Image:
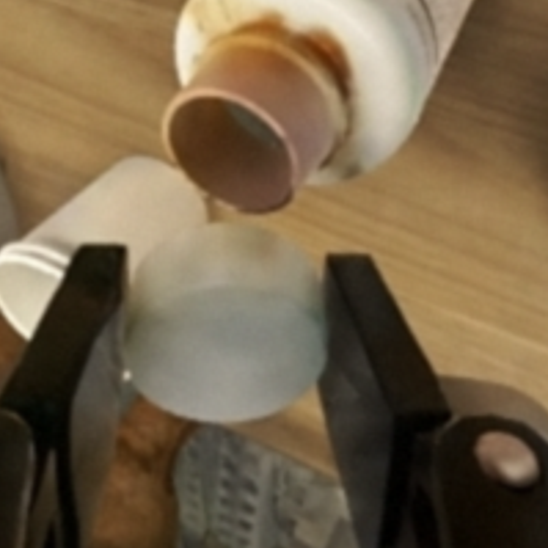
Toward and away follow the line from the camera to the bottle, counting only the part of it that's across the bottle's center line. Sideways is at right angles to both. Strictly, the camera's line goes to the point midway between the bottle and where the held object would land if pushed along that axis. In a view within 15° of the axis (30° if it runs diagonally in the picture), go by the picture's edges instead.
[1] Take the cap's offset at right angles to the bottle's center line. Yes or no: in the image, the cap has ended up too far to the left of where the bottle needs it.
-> No
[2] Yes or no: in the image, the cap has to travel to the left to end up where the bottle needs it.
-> Yes
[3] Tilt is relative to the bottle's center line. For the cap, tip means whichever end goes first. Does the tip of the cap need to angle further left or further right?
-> Further right
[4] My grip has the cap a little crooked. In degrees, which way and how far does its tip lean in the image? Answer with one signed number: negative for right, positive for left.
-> 22°
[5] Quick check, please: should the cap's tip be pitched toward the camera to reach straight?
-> Yes
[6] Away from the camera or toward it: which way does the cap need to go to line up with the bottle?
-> toward
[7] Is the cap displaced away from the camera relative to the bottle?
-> Yes
